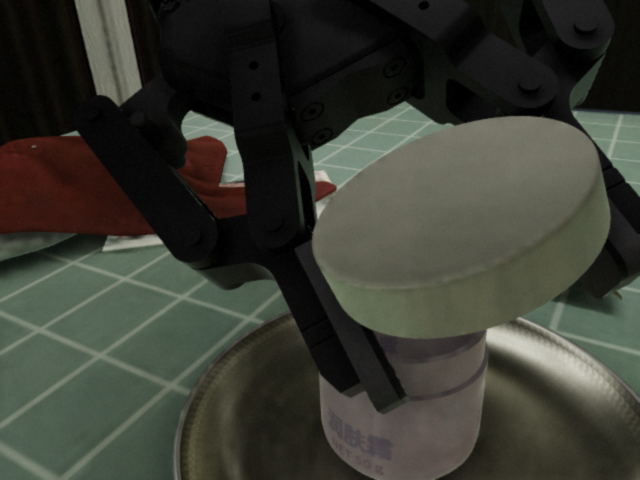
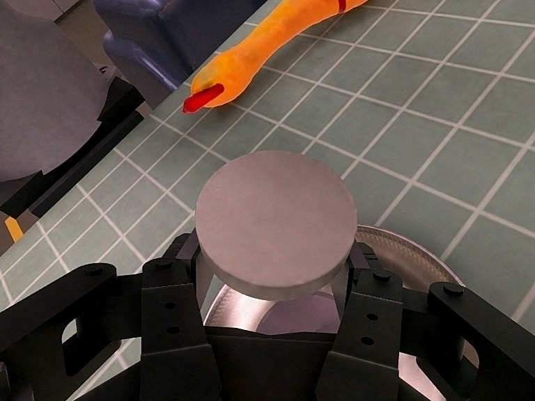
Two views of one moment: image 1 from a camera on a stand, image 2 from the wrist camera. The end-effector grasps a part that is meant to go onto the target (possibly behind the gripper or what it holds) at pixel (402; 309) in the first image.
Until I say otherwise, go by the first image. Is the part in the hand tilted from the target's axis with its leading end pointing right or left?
right

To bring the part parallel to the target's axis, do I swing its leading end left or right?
left

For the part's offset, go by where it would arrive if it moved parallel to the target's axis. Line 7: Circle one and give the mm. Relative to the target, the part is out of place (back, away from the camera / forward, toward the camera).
Forward, toward the camera, 29 mm

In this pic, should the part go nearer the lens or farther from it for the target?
Farther

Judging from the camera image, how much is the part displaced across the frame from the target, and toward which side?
12 mm toward the right

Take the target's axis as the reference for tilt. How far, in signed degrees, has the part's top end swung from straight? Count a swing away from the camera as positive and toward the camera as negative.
-9.1°

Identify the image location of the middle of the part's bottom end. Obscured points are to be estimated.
[458, 237]

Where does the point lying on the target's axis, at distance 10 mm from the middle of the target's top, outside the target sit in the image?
[403, 278]

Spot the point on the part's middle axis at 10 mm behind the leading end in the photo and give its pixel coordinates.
[442, 195]

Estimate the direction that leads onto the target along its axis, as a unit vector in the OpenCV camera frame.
[0.04, 0.89, 0.45]

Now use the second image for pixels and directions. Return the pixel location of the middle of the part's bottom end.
[275, 227]

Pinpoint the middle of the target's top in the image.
[305, 348]

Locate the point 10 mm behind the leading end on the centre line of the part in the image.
[276, 212]

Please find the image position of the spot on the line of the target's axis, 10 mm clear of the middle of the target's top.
[297, 340]

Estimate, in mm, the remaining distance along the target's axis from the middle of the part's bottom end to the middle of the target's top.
37 mm

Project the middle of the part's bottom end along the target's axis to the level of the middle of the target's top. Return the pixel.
[307, 272]

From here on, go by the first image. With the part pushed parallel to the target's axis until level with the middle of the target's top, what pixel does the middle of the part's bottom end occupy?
[446, 385]

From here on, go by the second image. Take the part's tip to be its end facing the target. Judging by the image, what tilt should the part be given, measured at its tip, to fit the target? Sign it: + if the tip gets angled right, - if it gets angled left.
22.8°

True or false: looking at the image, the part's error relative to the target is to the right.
True
